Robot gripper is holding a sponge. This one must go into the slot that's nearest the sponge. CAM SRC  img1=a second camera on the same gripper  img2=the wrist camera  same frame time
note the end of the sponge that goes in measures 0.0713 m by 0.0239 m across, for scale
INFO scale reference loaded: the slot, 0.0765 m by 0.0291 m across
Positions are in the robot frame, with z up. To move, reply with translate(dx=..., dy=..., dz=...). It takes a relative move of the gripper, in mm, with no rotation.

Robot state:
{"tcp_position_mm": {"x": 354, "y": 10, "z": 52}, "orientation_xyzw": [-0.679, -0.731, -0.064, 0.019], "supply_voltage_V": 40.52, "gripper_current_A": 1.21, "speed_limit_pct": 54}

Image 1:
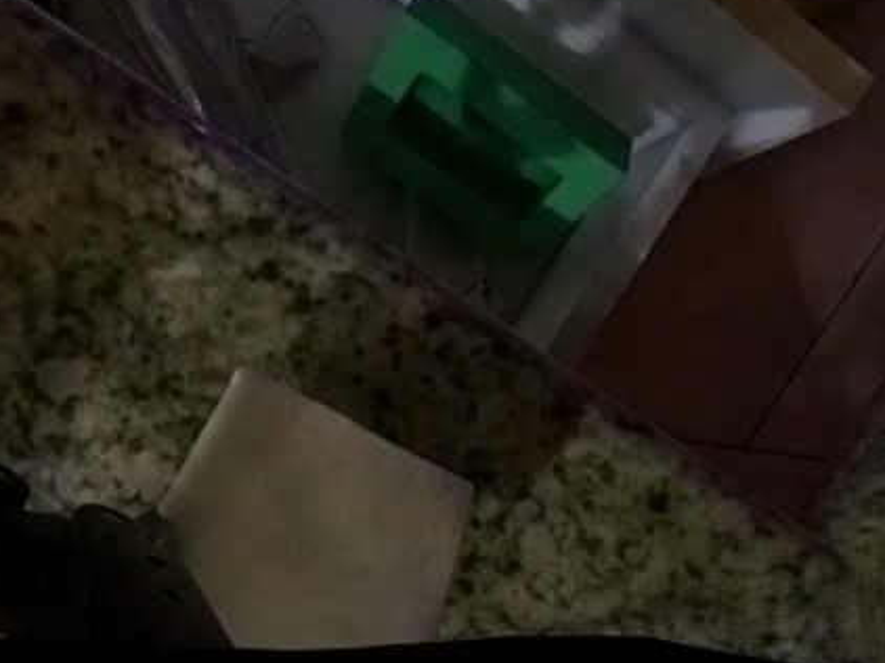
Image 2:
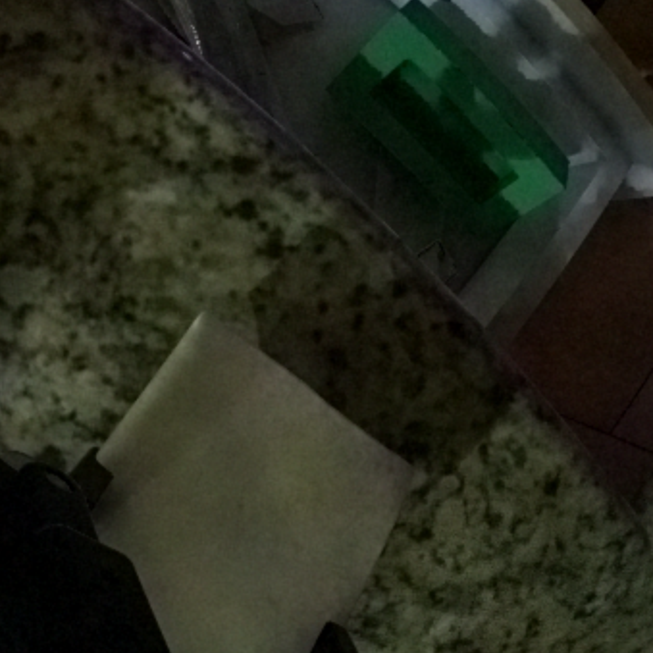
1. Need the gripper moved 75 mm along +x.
translate(dx=75, dy=0, dz=0)

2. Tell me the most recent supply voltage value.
40.52 V
